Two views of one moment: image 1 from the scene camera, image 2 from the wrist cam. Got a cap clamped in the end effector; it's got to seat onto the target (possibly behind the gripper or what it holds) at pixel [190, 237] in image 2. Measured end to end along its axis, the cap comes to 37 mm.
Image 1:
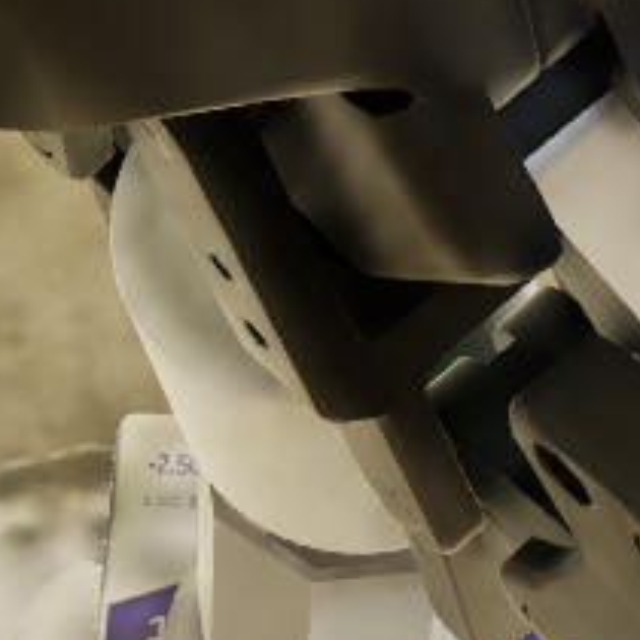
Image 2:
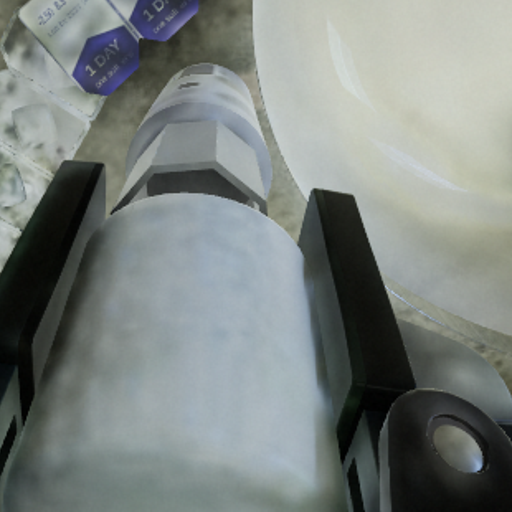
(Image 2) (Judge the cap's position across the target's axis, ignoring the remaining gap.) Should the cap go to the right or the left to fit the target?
It should go to the left.

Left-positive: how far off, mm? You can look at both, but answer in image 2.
-1.6 mm

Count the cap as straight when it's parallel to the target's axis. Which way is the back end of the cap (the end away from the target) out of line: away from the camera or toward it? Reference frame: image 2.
Away from the camera

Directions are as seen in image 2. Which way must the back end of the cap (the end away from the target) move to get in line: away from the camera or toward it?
Toward it

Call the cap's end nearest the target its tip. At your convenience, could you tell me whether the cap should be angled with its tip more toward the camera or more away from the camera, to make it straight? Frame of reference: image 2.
Away
